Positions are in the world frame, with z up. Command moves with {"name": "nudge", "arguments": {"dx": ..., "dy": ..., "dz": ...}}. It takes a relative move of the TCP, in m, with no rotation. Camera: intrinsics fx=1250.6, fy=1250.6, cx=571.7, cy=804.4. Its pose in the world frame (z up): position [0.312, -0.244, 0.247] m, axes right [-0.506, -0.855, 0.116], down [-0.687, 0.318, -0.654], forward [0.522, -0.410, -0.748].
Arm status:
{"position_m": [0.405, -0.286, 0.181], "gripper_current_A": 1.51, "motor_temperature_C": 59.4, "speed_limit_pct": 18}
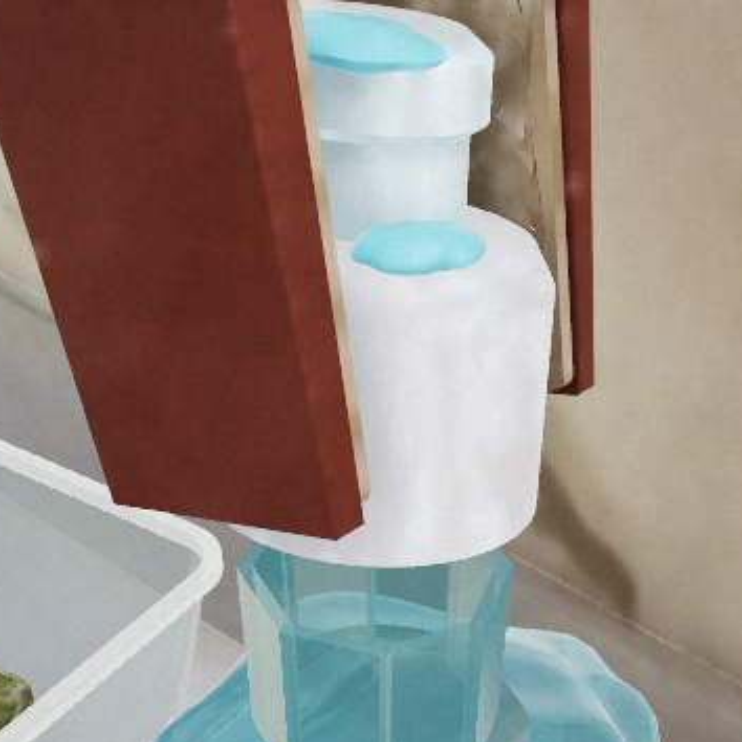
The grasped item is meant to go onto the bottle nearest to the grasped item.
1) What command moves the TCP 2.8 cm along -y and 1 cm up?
{"name": "nudge", "arguments": {"dx": 0.000, "dy": -0.028, "dz": 0.010}}

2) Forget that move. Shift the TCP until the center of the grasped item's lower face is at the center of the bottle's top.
{"name": "nudge", "arguments": {"dx": -0.006, "dy": 0.002, "dz": -0.004}}
